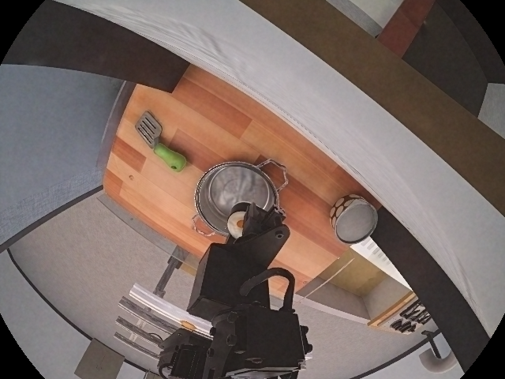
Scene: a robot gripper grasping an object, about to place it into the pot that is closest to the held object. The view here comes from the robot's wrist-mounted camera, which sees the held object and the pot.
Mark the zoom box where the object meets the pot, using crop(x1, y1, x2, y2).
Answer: crop(150, 100, 360, 310)
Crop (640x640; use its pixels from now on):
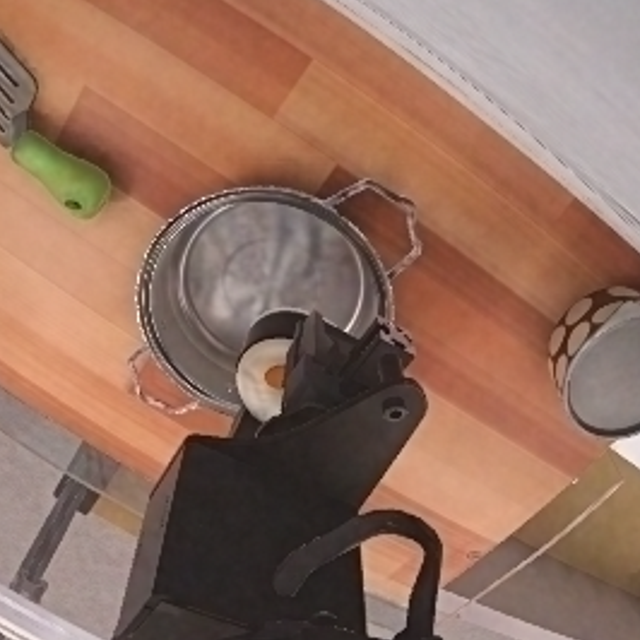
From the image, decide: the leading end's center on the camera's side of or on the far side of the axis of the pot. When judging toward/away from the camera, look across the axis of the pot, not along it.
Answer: far side
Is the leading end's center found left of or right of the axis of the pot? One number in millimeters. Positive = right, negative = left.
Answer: 16
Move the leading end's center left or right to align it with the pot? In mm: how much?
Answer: 16 mm left
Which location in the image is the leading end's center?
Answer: (298, 350)
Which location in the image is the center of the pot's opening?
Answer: (261, 316)
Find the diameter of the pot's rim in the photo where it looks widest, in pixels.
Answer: 254
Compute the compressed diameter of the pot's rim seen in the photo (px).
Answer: 225
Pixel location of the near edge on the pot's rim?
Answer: (288, 194)
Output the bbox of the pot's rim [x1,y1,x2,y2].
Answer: [138, 191, 390, 420]
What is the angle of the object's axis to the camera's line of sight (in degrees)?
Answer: 31
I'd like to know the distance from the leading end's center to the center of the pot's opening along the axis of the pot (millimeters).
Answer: 14
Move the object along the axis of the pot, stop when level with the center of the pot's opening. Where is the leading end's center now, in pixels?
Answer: (301, 332)
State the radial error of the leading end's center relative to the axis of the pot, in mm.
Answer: 16
